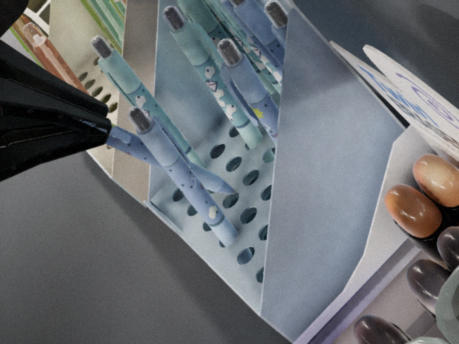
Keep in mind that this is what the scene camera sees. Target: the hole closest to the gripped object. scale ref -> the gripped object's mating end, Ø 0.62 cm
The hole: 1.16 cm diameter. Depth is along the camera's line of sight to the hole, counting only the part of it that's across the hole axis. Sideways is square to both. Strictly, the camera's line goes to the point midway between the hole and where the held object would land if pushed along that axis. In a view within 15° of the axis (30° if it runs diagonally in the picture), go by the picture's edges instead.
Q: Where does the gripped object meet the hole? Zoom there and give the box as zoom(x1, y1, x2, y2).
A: zoom(160, 130, 260, 230)
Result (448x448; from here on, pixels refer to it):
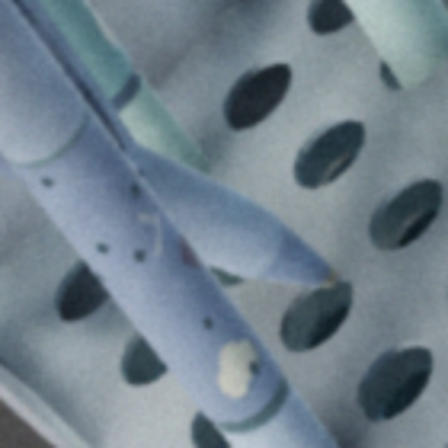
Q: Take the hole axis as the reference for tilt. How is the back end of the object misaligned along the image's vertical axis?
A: Tilted down
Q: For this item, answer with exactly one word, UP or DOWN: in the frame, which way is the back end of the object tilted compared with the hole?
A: DOWN
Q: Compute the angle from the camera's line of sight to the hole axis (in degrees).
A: 56°
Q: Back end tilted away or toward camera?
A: toward
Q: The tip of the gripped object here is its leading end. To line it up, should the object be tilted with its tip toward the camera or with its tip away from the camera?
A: Tilt it 7° with its tip toward the camera.
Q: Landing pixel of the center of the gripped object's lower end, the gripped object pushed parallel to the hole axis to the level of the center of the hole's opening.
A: (336, 282)
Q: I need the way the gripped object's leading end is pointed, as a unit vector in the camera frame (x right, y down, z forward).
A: [0.70, 0.34, 0.63]
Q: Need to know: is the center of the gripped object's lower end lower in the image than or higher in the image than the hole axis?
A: Higher
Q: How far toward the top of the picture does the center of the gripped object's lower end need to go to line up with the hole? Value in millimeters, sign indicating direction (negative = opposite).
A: -4.6
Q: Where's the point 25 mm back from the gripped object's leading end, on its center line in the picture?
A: (190, 213)
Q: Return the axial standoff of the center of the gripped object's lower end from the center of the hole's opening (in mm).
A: 0.8 mm
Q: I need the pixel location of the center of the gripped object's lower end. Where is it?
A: (332, 278)
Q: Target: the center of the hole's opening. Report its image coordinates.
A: (316, 313)
